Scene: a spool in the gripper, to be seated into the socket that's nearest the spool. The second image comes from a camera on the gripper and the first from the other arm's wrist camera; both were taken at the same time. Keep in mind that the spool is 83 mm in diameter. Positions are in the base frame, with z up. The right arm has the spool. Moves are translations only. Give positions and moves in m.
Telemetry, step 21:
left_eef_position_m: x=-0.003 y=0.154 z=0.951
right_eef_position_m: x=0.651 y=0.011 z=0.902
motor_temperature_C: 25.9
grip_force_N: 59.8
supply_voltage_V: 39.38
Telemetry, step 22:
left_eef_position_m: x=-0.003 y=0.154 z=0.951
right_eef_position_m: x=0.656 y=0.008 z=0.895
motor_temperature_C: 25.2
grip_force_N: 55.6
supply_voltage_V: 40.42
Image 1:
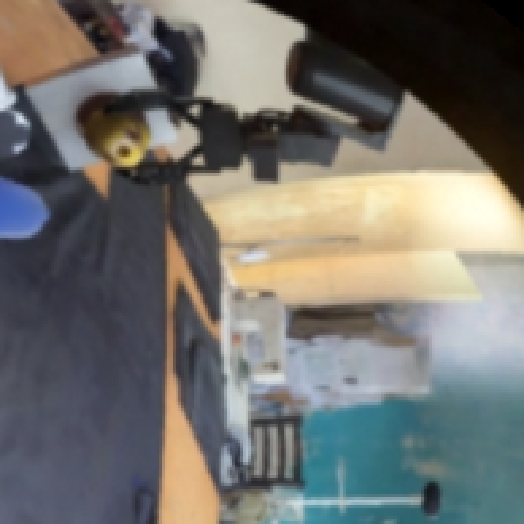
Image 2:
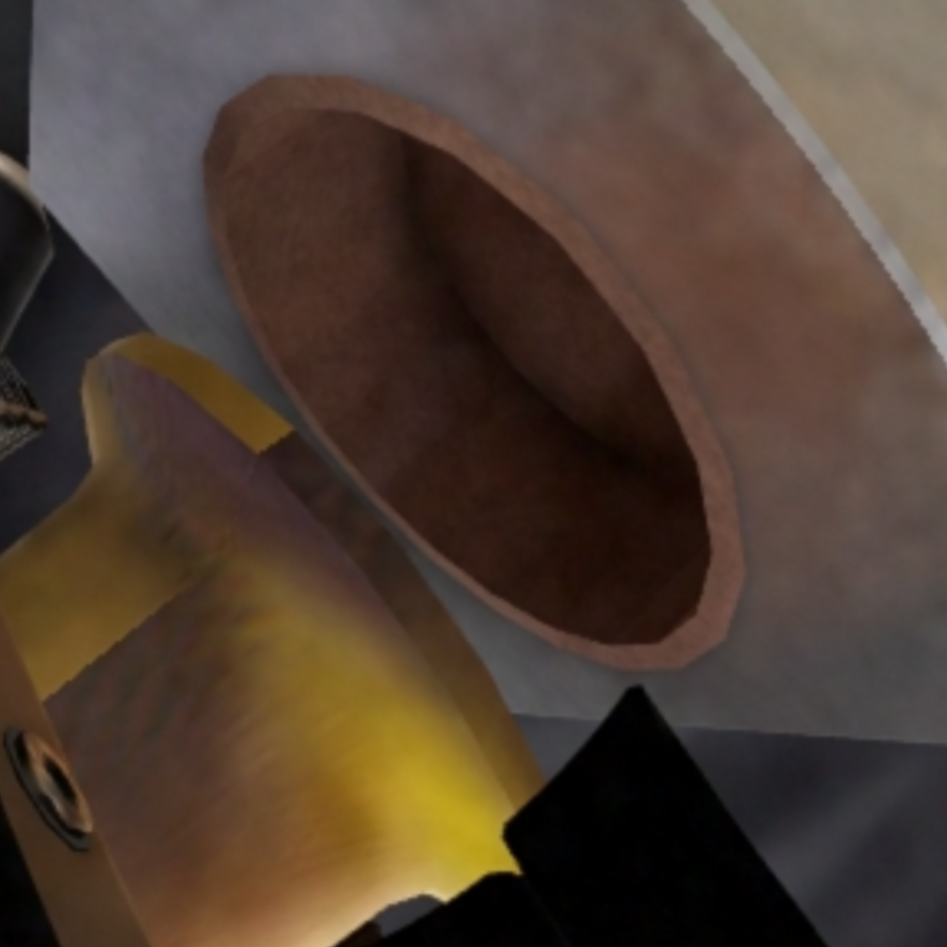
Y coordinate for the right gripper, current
0.008

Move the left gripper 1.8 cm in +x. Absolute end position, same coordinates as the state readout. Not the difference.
x=0.015 y=0.154 z=0.951
